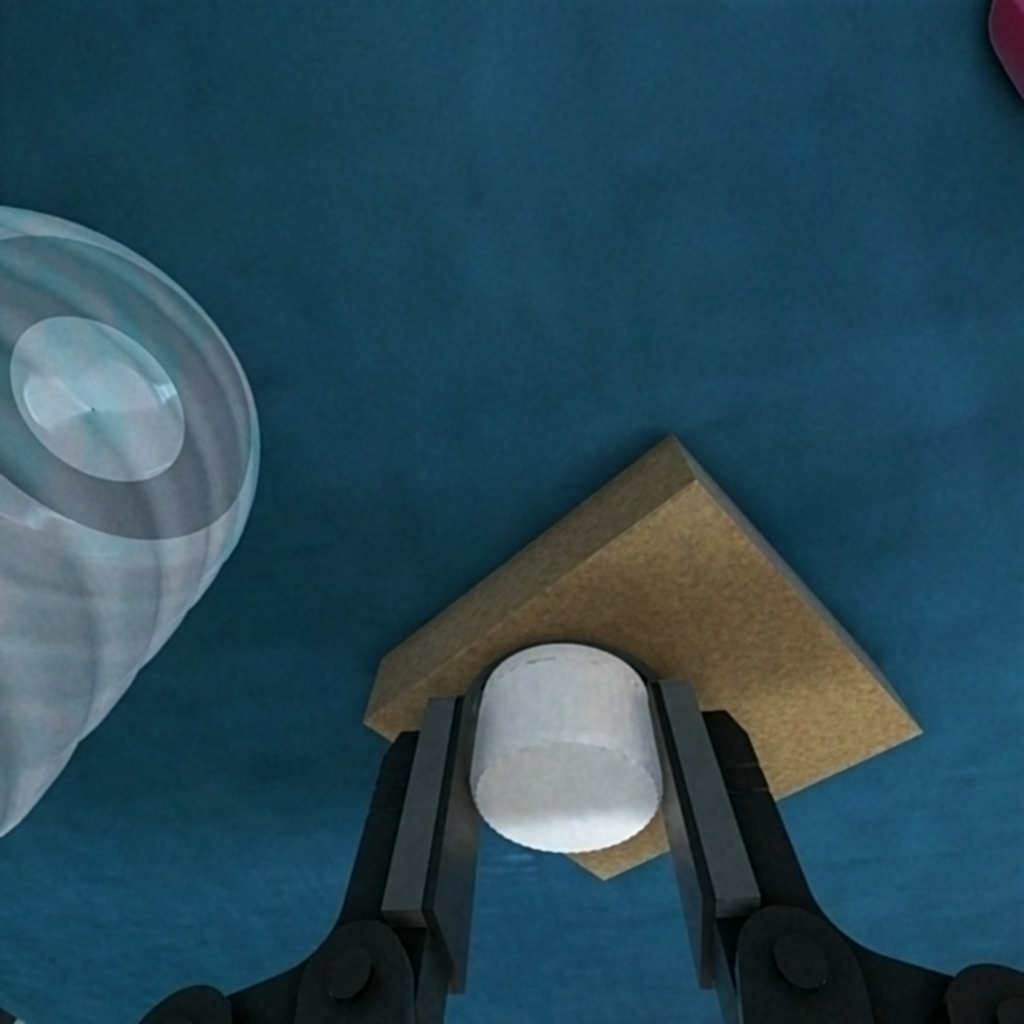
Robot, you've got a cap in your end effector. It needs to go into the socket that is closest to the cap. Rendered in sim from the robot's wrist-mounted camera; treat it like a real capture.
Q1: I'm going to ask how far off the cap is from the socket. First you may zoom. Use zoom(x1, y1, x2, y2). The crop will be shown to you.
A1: zoom(310, 520, 710, 920)
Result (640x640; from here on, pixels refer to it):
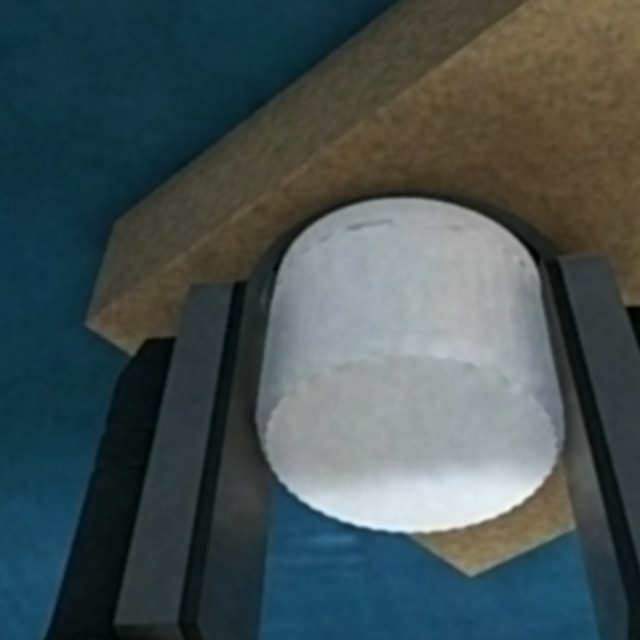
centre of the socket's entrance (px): (409, 318)
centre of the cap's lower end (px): (405, 295)
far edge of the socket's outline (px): (415, 414)
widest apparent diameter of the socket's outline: 302 px
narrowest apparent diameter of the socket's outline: 206 px
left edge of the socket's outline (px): (259, 323)
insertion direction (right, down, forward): [0.03, -0.50, 0.86]
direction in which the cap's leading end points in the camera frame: [0.04, -0.51, 0.86]
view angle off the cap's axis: 49°
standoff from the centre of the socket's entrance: 1 mm
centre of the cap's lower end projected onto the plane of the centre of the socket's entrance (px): (405, 290)
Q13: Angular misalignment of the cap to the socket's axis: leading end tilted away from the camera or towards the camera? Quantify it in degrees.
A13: 0°
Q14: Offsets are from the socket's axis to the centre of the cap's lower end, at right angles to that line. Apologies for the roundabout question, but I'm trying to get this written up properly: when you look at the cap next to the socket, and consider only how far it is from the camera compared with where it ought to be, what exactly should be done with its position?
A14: Move it farther from the camera
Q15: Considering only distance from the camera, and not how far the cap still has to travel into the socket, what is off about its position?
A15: It is too close to the camera
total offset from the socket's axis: 5 mm
